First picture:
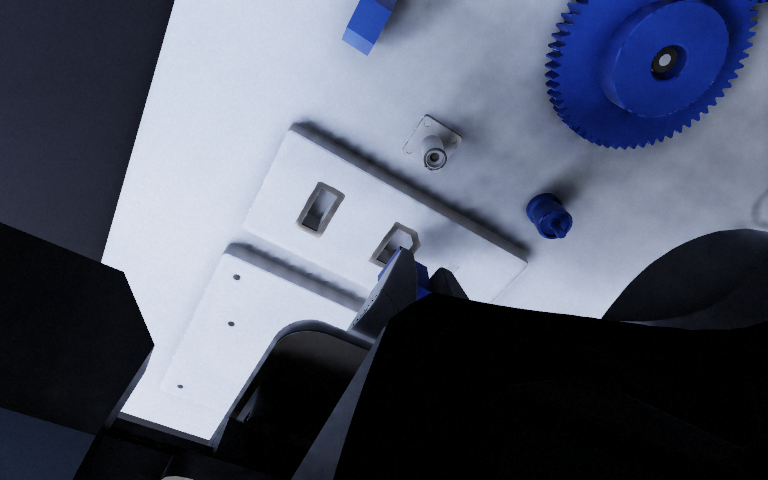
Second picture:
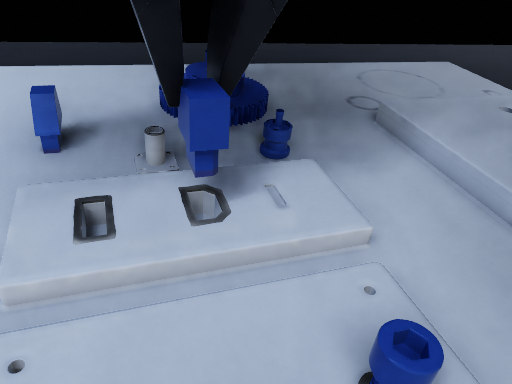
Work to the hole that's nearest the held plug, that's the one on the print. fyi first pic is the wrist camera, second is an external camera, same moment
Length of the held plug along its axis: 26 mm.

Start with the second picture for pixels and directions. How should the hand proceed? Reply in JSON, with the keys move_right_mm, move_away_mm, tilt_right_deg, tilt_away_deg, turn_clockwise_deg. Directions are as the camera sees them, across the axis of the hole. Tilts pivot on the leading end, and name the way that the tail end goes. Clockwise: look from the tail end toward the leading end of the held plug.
{"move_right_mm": 1.5, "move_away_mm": -1.4, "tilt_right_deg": 1, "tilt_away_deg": -4, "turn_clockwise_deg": 0}
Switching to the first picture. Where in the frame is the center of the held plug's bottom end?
(396, 265)
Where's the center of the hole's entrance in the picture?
(396, 249)
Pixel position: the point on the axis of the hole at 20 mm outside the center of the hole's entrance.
(397, 277)
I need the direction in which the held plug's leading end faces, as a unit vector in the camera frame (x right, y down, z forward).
[-0.01, -0.48, 0.88]
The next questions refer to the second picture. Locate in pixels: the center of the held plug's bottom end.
(202, 165)
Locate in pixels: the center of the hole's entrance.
(205, 203)
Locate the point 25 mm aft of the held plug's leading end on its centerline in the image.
(201, 92)
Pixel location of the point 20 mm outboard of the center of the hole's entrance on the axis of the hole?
(206, 153)
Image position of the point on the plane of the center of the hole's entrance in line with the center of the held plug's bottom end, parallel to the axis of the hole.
(201, 200)
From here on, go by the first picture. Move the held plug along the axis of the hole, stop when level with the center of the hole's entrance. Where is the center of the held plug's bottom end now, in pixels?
(396, 245)
